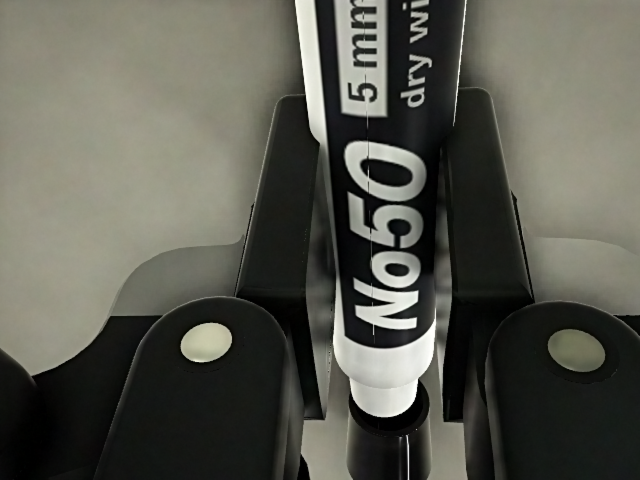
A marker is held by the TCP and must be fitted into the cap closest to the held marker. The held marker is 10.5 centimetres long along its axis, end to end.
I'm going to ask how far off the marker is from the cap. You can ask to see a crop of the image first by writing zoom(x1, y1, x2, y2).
zoom(200, 190, 490, 480)
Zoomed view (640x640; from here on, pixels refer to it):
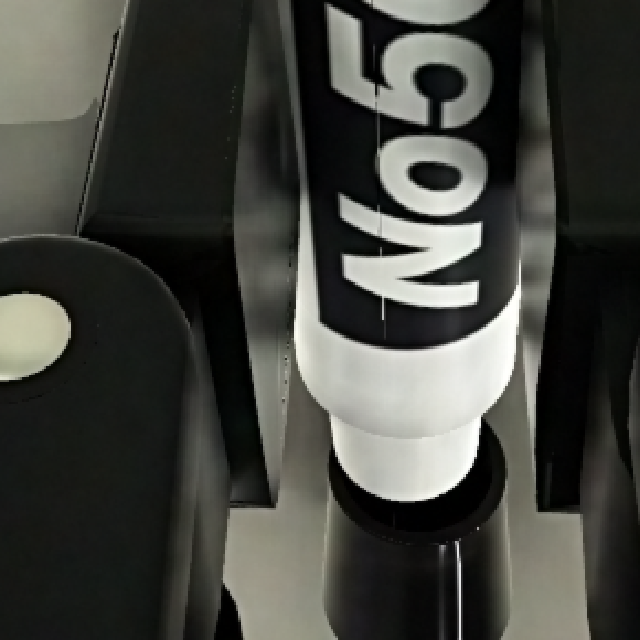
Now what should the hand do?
Shift the marker 1.0 mm to the right and 1.5 mm further from the camera. Then push it straight in.
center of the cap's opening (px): (416, 463)
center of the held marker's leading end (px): (405, 437)
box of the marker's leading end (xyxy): [333, 378, 478, 502]
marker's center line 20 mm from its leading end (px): (403, 283)
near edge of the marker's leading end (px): (405, 502)
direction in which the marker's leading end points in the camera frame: [0.08, 0.73, 0.68]
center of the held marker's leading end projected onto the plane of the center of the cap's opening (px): (405, 478)
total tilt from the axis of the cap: 0.1 deg
